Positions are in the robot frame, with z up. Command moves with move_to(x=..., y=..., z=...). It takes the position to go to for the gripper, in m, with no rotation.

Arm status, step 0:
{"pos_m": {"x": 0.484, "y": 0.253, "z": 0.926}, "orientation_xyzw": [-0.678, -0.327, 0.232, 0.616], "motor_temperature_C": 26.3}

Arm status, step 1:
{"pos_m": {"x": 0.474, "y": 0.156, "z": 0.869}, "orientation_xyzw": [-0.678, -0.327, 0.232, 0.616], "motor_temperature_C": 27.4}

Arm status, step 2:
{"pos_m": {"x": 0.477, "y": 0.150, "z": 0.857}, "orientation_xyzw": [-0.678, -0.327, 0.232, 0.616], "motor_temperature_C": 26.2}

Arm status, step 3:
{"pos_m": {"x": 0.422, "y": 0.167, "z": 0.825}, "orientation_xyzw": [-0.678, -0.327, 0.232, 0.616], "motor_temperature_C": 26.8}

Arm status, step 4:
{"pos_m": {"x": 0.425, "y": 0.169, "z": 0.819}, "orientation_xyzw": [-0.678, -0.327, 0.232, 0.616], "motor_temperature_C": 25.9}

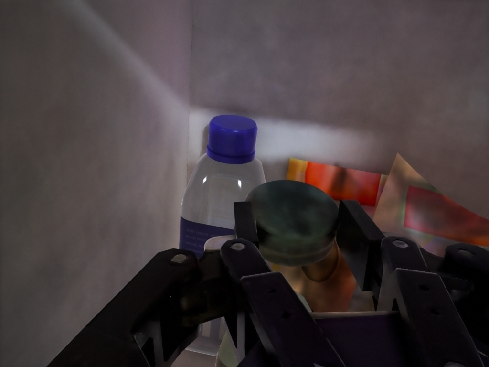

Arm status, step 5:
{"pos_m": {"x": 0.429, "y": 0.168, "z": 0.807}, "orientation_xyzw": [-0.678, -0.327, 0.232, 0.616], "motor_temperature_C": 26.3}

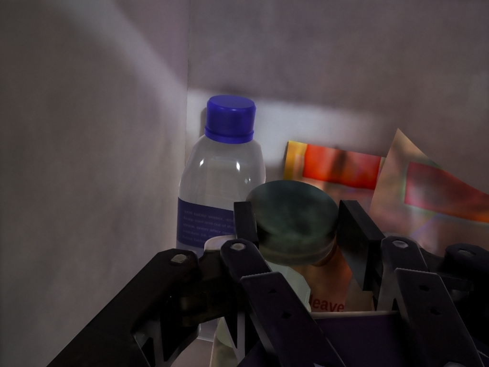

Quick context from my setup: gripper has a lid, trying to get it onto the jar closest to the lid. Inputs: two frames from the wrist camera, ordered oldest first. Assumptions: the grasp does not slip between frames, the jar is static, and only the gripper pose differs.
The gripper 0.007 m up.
move_to(x=0.429, y=0.168, z=0.814)

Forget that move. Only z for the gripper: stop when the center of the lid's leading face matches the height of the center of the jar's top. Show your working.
Now at {"x": 0.429, "y": 0.168, "z": 0.807}
Move by {"x": 0.000, "y": 0.000, "z": -0.032}
x: 0.429 + 0.000 = 0.429
y: 0.168 + 0.000 = 0.168
z: 0.807 - 0.032 = 0.775
Final answer: move_to(x=0.429, y=0.168, z=0.775)

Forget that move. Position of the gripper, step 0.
{"x": 0.484, "y": 0.253, "z": 0.926}
